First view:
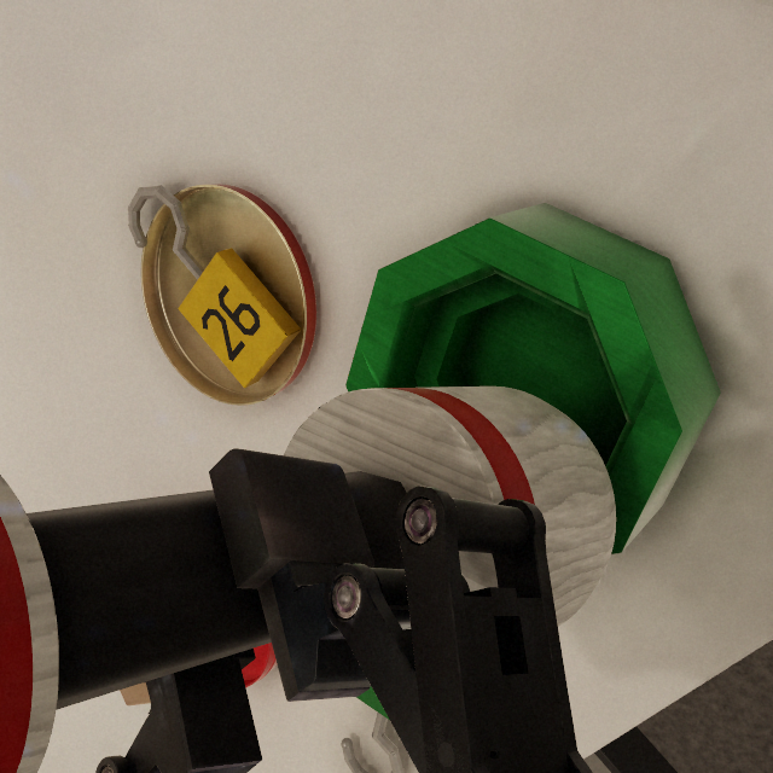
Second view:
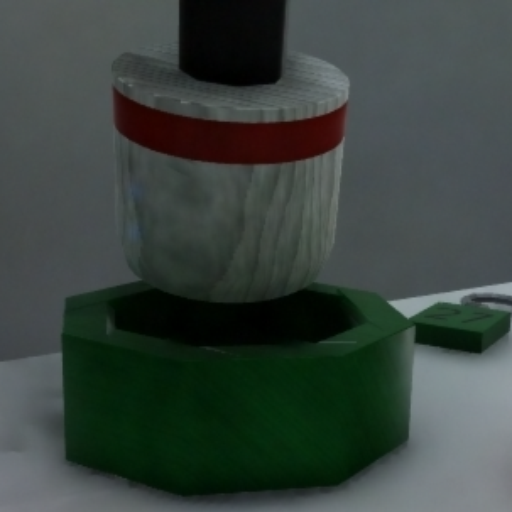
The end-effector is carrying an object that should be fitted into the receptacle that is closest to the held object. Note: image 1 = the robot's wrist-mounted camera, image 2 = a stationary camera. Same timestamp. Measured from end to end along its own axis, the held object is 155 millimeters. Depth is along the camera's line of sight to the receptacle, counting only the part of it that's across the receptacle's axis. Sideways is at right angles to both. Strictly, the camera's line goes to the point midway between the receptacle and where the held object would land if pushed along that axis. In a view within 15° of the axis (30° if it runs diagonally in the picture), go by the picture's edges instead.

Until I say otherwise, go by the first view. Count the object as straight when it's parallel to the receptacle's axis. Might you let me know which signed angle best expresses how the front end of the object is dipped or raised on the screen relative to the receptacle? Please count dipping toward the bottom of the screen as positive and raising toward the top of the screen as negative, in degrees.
+15°
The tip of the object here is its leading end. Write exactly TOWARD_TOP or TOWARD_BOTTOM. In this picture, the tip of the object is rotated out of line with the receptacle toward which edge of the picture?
TOWARD_BOTTOM
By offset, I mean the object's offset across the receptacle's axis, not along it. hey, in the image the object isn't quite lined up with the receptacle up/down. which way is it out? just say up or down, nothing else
down
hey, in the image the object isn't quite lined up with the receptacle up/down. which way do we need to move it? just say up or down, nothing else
up
